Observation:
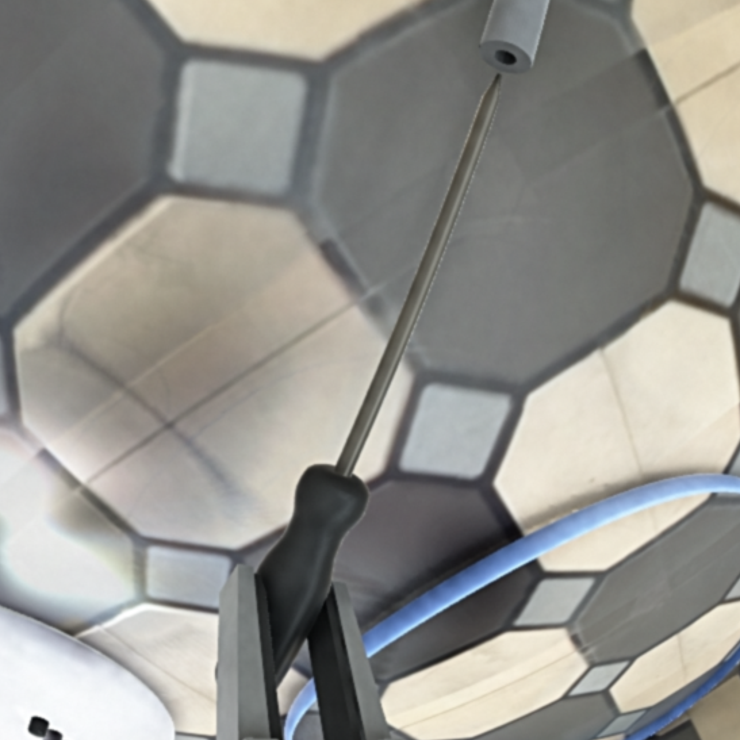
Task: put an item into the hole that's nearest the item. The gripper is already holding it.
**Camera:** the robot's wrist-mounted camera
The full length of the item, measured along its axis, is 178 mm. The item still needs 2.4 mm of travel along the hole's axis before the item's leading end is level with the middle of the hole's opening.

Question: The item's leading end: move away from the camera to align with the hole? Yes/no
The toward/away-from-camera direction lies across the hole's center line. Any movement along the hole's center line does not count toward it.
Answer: No
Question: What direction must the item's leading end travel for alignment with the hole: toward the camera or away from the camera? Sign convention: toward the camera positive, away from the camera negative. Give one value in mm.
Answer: 5.2
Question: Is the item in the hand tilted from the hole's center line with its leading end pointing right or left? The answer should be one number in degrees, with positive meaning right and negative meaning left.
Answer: 1
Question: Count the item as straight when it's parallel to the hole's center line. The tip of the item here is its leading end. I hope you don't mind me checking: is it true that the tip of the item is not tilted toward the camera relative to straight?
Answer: No
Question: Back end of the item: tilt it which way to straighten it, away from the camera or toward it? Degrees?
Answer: Toward the camera, 2°
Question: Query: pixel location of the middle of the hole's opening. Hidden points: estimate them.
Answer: (505, 57)
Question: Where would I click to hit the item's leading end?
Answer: (499, 75)
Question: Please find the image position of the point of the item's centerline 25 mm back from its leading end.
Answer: (470, 157)
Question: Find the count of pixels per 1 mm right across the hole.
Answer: 4.2
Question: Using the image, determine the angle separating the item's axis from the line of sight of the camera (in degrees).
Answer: 59
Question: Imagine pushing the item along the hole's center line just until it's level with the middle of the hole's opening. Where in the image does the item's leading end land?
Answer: (501, 67)
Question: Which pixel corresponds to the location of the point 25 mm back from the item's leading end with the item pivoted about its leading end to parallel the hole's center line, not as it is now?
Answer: (472, 157)
